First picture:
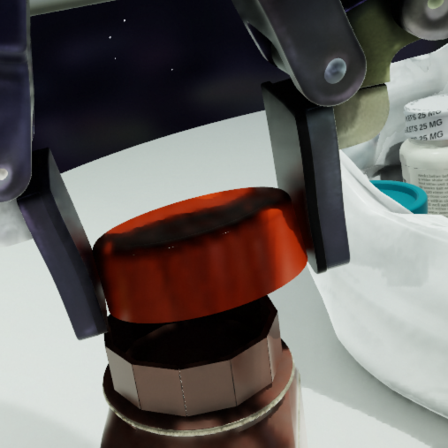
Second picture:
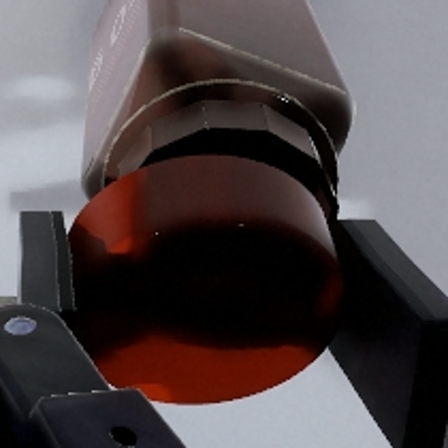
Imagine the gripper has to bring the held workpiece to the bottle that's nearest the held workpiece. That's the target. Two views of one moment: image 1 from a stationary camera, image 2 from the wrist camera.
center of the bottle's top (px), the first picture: (187, 316)
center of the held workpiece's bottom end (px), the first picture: (205, 279)
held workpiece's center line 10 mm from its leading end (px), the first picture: (193, 236)
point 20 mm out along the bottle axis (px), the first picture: (172, 231)
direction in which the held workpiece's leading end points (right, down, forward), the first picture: [0.28, 0.95, 0.15]
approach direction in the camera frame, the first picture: [0.18, 0.94, 0.30]
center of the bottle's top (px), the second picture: (225, 225)
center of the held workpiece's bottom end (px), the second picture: (194, 256)
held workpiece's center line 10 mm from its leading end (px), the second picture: (202, 300)
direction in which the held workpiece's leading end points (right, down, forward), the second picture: [-0.01, -0.62, 0.79]
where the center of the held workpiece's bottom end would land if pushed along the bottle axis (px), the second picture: (191, 234)
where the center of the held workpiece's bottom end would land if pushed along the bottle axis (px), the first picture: (209, 306)
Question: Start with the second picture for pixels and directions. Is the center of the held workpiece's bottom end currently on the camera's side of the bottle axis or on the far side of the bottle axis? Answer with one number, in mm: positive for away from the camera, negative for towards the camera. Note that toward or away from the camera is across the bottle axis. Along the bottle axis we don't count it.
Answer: 1.0
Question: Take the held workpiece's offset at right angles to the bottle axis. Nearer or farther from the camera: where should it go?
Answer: nearer
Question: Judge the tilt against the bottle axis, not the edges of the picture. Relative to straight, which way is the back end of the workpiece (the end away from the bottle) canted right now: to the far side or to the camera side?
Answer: Far side
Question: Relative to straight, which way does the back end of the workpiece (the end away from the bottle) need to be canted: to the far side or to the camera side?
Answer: Camera side
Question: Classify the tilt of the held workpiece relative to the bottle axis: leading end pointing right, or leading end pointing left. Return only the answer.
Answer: left
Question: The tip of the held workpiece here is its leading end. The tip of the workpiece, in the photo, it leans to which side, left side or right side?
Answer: left
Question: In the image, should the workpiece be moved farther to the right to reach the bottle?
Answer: Yes
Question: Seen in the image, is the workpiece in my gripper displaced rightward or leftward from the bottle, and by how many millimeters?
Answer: Leftward, 5.8 mm
